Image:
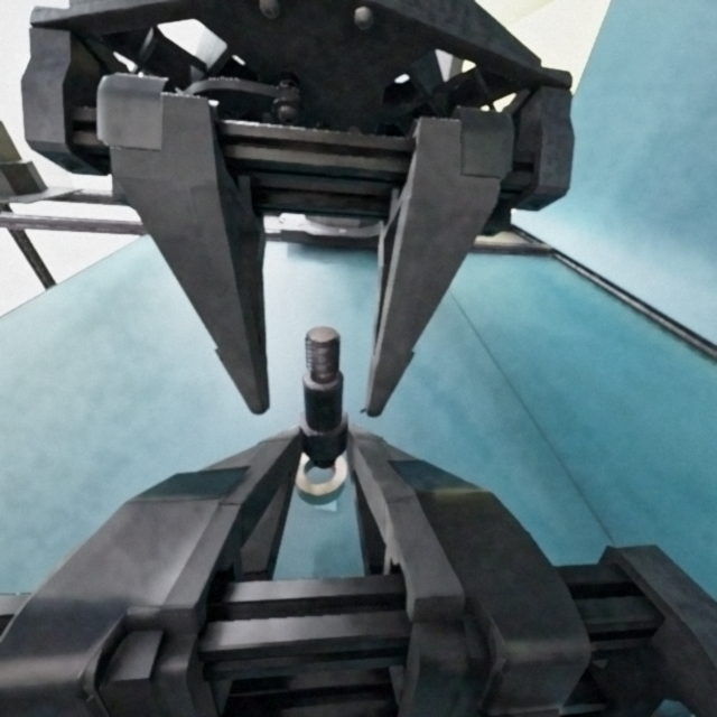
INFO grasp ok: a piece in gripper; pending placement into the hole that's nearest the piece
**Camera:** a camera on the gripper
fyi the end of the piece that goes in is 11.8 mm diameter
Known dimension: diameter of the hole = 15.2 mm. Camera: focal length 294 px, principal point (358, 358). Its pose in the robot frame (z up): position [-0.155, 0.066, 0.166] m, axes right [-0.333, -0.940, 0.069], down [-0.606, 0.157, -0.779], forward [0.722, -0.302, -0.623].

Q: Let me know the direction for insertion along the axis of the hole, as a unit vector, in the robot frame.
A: [0.00, 0.00, -1.00]

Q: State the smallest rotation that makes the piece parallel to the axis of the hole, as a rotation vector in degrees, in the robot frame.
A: [-1, -4, 0]

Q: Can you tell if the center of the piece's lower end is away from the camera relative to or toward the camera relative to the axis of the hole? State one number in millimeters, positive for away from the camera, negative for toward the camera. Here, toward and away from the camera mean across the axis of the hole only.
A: +0.1

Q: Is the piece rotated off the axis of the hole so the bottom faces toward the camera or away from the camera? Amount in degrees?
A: Toward, 4°

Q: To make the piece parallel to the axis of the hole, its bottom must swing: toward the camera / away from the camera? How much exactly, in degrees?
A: Away, 4°
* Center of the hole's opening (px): (320, 469)
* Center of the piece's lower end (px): (323, 459)
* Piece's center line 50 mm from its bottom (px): (322, 372)
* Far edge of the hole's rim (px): (320, 454)
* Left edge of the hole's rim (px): (303, 470)
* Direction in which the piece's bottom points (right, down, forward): [-0.06, 0.82, 0.57]
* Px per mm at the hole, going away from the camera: 1.9
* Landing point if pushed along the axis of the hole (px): (324, 468)
